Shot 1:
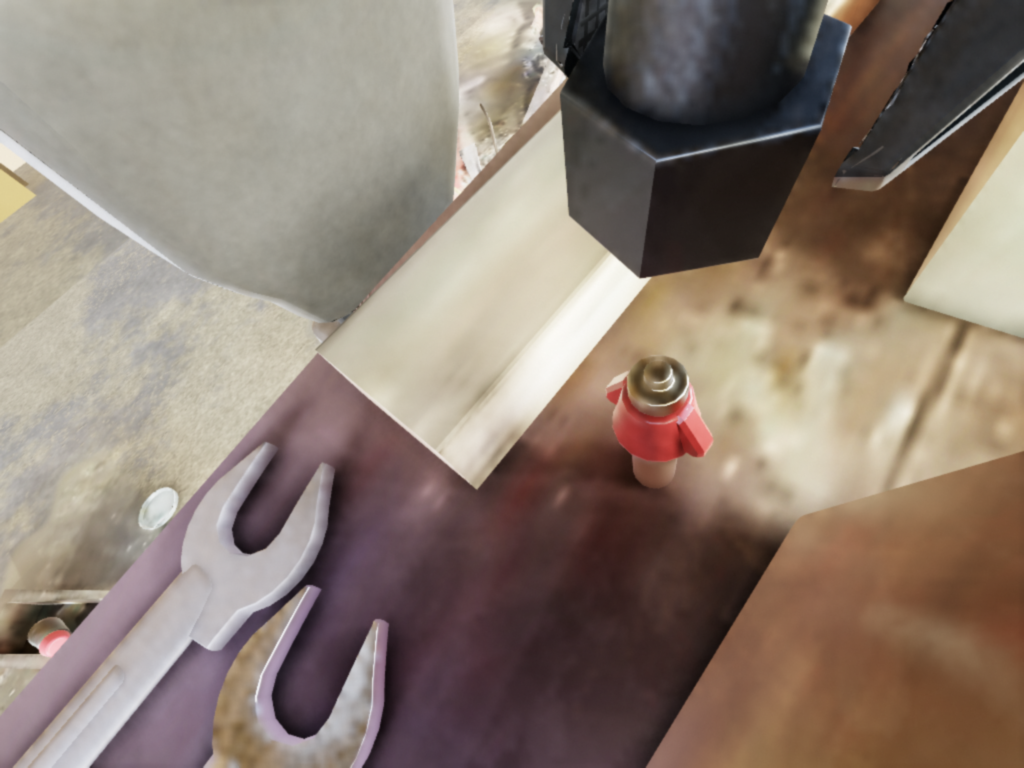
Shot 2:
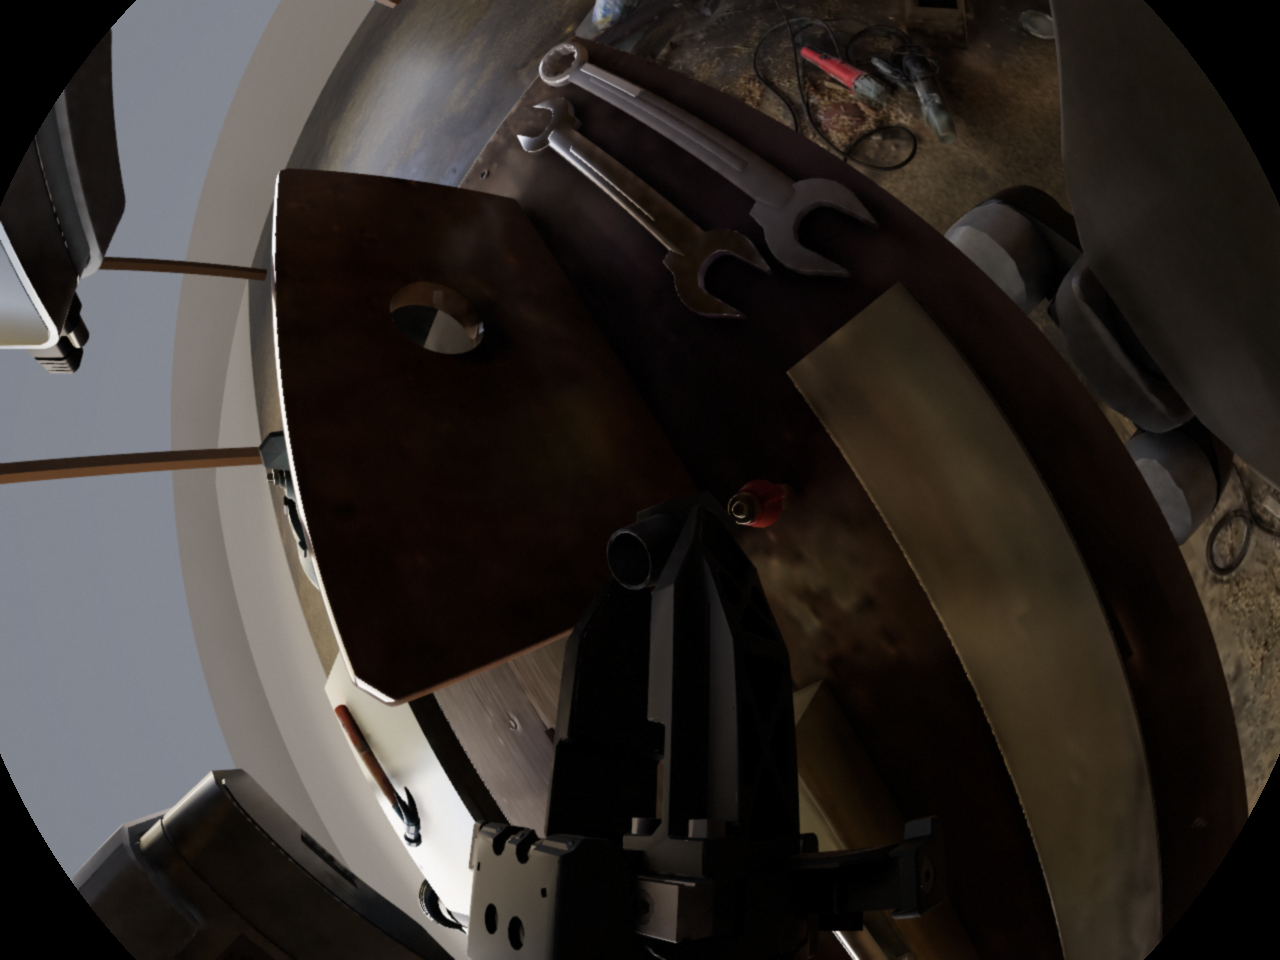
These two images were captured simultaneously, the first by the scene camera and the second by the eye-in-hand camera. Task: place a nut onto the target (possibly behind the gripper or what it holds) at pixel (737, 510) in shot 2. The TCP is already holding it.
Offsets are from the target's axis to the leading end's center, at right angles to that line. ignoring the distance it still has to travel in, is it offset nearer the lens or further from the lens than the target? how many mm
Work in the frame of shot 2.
nearer the lens, 2.3 mm
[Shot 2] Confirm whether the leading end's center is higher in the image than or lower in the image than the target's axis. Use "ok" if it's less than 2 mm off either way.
Lower
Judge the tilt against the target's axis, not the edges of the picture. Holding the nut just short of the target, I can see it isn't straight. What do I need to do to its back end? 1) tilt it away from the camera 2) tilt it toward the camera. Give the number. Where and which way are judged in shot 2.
2
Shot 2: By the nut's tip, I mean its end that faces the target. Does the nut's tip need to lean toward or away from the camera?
It needs to lean away from the camera.
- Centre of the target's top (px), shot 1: (658, 370)
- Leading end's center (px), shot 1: (673, 197)
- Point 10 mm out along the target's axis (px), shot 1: (659, 338)
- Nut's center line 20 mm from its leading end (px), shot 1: (711, 5)
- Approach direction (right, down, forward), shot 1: [0.24, 0.49, 0.84]
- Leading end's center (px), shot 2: (701, 534)
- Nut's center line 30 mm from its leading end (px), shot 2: (628, 559)
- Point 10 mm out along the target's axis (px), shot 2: (725, 513)
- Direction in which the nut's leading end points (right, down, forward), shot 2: [0.66, -0.11, 0.74]
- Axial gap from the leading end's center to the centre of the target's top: 33.4 mm
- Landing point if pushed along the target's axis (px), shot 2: (746, 518)
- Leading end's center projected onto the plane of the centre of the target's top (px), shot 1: (663, 351)
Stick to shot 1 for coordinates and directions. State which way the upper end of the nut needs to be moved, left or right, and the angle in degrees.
Left, 6 degrees
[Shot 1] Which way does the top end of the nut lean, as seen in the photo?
Right
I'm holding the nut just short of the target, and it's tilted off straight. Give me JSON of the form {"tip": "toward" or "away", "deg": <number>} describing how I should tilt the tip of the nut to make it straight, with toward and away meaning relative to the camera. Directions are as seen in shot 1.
{"tip": "toward", "deg": 5}
